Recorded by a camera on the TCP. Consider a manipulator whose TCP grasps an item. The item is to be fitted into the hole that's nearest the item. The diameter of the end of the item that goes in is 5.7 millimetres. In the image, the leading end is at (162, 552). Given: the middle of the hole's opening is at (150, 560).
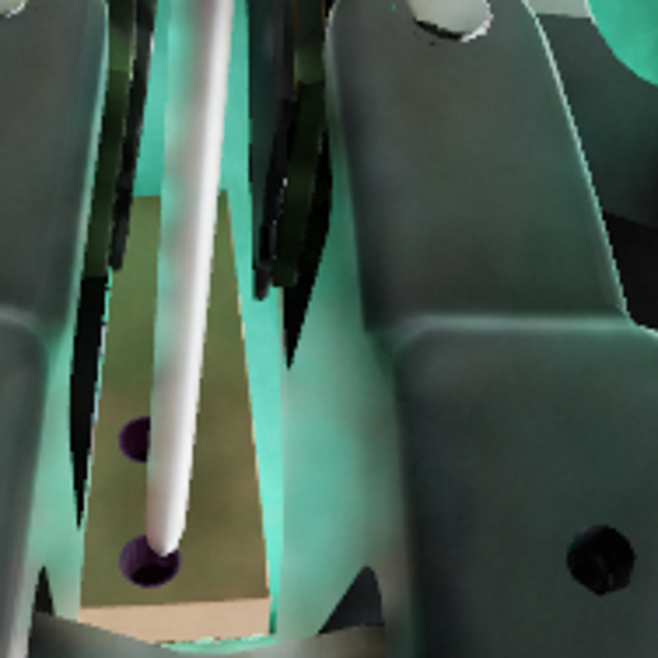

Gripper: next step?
Swing the item's rear end 6° to the left and 5° toward the viewer, pivoting on its leading end. Move the item 2.0 mm to the left. Then push it straight in.
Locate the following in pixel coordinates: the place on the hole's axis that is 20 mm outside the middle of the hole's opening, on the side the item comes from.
(141, 500)
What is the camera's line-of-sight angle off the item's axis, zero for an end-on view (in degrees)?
31°
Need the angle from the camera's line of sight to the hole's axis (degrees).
25°
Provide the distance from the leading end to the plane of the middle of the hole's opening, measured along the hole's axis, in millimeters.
2.7 mm
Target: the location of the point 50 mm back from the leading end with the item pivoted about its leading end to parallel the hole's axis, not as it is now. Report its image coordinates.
(139, 365)
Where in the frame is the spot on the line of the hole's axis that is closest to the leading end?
(149, 553)
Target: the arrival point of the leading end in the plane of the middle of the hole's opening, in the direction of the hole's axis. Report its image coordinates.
(162, 560)
